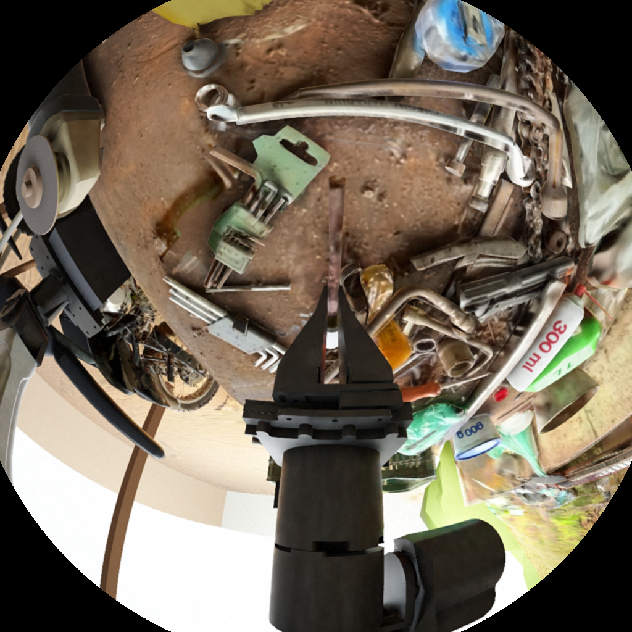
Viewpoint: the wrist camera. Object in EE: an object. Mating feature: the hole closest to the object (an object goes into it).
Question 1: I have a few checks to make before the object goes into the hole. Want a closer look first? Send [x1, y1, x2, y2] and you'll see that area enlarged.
[290, 250, 390, 350]
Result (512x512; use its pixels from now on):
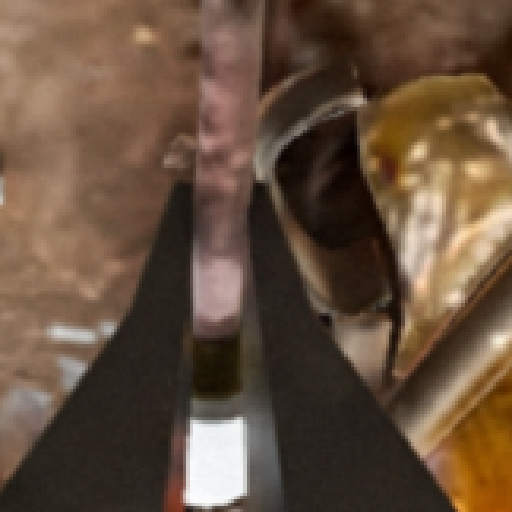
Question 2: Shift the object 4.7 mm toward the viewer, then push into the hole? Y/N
No. Swing the object's rear end 5° toward the viewer, pivoting on its leading end. Then make that move, and guide it straight in.
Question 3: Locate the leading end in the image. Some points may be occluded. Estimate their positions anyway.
(214, 324)
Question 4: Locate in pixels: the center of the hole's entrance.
(212, 355)
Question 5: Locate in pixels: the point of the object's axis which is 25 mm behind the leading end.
(218, 237)
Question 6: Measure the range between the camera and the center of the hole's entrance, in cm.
19.2 cm
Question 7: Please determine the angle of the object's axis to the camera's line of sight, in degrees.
29
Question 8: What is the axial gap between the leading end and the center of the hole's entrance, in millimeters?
1.6
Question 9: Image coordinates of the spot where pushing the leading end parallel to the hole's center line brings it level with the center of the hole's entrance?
(214, 328)
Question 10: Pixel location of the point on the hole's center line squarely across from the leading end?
(212, 351)
